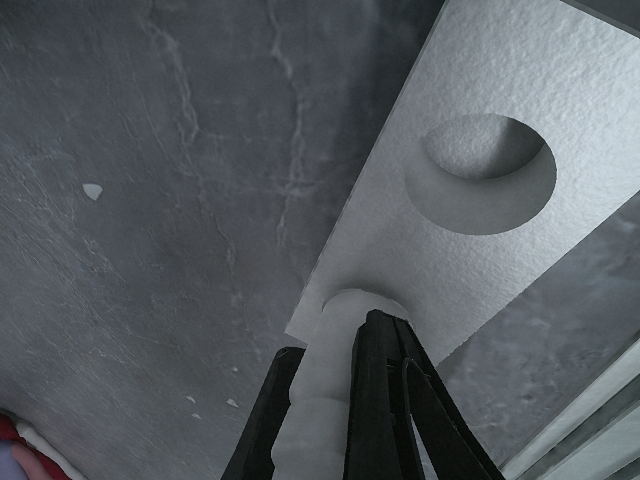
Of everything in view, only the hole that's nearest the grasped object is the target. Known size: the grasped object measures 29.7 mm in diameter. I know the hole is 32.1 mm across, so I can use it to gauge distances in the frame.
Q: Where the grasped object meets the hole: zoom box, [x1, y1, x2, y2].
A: [220, 140, 560, 480]
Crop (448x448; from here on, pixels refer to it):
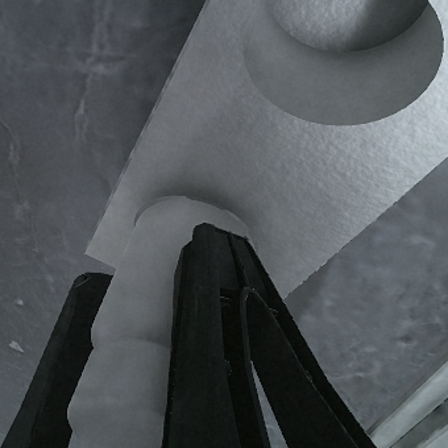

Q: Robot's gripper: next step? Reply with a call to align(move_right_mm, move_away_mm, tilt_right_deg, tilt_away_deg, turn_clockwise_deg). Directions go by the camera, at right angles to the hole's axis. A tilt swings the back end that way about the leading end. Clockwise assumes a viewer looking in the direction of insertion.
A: align(-0.1, 2.9, 0, 6, 0)

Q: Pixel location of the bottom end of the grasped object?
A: (195, 240)

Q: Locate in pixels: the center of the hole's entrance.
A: (194, 240)

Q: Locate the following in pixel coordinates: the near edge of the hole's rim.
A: (206, 200)

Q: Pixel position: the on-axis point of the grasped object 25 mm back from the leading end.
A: (169, 323)

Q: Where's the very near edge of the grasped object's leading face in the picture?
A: (207, 199)

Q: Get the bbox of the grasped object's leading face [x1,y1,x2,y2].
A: [139, 195, 253, 280]

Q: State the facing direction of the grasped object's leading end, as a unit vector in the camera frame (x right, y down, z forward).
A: [0.30, -0.56, 0.77]

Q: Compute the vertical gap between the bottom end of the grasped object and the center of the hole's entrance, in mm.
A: 2

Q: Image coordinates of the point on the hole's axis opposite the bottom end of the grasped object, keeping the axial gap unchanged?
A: (192, 246)

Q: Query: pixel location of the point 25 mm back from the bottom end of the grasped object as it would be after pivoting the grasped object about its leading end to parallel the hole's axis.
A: (166, 329)

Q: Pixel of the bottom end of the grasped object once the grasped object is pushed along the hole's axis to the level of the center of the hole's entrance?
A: (196, 233)
